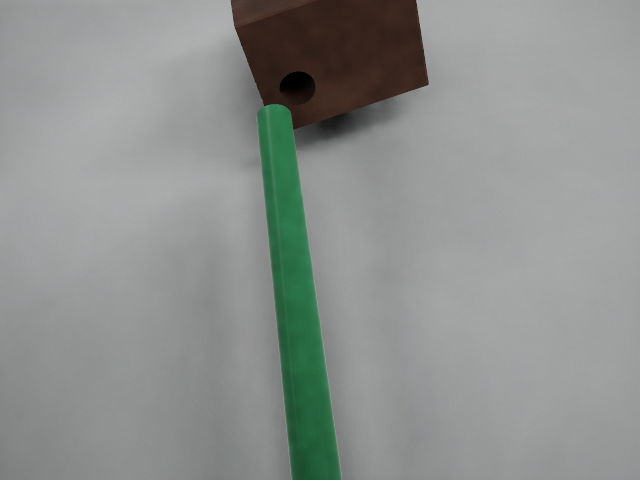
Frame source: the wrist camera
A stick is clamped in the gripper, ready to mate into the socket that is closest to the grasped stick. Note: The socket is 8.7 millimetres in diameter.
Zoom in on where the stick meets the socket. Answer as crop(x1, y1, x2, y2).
crop(150, 20, 340, 210)
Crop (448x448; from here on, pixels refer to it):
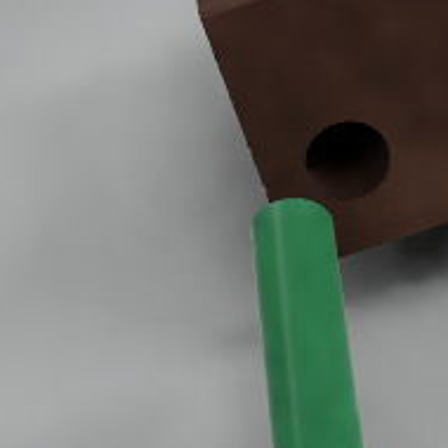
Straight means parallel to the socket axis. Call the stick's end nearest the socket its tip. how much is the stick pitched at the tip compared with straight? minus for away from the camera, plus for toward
+18°
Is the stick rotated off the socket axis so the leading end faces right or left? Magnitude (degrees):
5 degrees right
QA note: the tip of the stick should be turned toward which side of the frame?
Left
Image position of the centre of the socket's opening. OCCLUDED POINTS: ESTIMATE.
x=347, y=161
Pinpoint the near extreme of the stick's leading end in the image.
x=282, y=199
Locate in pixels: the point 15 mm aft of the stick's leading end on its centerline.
x=307, y=353
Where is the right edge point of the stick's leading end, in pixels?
x=332, y=220
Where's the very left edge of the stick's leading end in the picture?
x=251, y=236
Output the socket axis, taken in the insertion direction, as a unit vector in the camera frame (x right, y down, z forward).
[-0.16, -0.64, 0.75]
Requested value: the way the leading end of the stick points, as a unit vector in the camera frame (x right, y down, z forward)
[-0.13, -0.85, 0.51]
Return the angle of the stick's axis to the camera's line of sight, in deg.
46
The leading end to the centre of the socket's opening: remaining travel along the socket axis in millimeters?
12.3 mm
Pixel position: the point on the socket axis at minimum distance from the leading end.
x=365, y=218
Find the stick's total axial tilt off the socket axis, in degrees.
18
